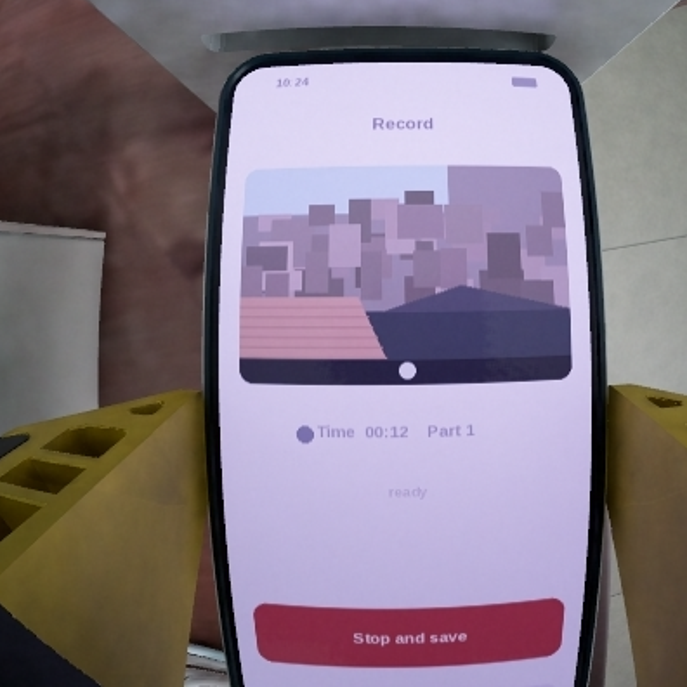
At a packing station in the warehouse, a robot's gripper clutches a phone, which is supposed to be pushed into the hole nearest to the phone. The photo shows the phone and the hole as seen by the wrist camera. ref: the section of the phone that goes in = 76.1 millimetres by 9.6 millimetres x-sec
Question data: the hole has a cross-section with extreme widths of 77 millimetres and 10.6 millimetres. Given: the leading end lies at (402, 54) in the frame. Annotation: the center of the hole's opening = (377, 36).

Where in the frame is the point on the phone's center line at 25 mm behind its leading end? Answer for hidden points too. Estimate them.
(403, 162)
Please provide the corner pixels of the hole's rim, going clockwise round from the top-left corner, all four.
(197, 35), (559, 35), (545, 53), (211, 53)
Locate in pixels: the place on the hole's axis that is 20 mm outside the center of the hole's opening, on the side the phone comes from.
(377, 124)
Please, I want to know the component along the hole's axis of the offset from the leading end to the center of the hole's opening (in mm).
4
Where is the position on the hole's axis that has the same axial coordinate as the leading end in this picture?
(377, 54)
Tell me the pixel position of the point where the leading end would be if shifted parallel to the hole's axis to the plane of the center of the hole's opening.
(402, 35)
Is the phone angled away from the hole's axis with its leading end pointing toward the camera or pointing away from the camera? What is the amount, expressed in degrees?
10° away
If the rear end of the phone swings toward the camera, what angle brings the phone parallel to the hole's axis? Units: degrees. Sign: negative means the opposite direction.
-10
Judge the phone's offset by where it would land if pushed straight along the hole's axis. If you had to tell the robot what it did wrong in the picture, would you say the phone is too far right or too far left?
I'd say it's too far right.
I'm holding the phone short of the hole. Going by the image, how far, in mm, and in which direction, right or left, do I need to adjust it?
5 mm, left
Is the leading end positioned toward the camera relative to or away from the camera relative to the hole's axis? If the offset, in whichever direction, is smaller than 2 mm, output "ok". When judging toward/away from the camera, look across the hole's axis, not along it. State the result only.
ok
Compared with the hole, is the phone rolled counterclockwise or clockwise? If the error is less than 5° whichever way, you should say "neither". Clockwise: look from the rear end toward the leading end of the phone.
neither
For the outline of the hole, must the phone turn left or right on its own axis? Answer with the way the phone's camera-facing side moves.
Right
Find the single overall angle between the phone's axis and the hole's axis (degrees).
10
